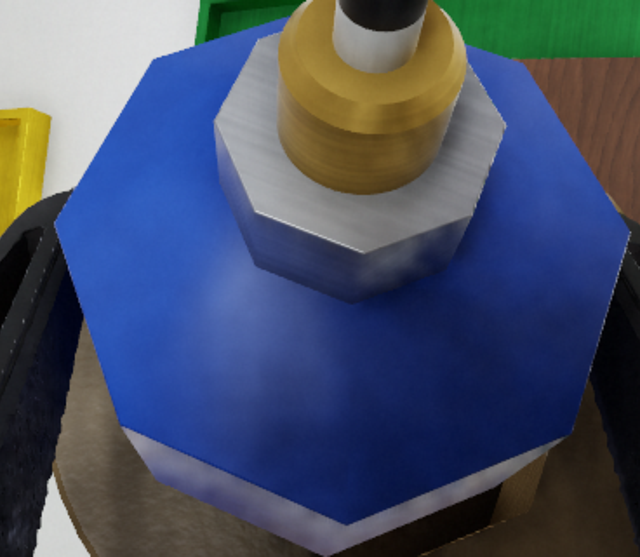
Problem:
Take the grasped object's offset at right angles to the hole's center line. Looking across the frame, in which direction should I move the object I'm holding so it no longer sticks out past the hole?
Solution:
To the right.

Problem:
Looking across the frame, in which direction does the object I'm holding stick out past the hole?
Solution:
To the left.

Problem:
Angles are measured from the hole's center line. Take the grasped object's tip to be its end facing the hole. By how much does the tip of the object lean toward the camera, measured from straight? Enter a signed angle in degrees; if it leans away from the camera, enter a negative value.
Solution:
2°

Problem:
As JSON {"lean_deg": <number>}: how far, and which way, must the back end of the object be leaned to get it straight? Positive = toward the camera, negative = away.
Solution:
{"lean_deg": 2}

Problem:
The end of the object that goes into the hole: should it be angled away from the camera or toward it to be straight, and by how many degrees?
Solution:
Away from the camera, 2°
